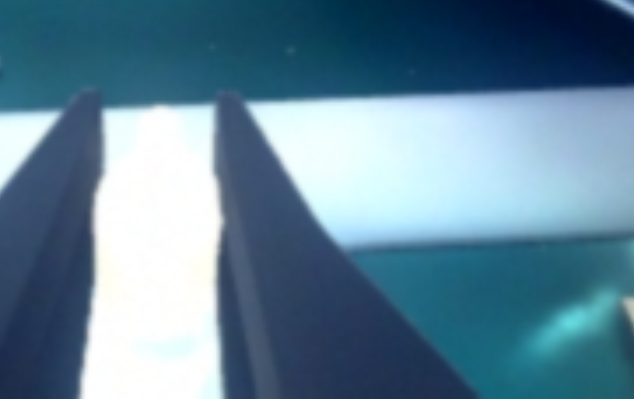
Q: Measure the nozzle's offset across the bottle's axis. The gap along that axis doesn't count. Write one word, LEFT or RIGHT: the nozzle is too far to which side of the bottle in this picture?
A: LEFT

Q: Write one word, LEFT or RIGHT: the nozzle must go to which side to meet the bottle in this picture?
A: RIGHT

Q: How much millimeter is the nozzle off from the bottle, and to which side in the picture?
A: 2.0 mm to the left

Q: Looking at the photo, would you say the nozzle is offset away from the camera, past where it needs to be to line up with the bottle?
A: Yes

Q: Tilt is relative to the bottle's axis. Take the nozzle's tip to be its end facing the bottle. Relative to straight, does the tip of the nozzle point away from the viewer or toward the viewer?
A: toward

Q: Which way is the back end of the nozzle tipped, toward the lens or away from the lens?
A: Away from the lens

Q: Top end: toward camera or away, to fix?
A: toward
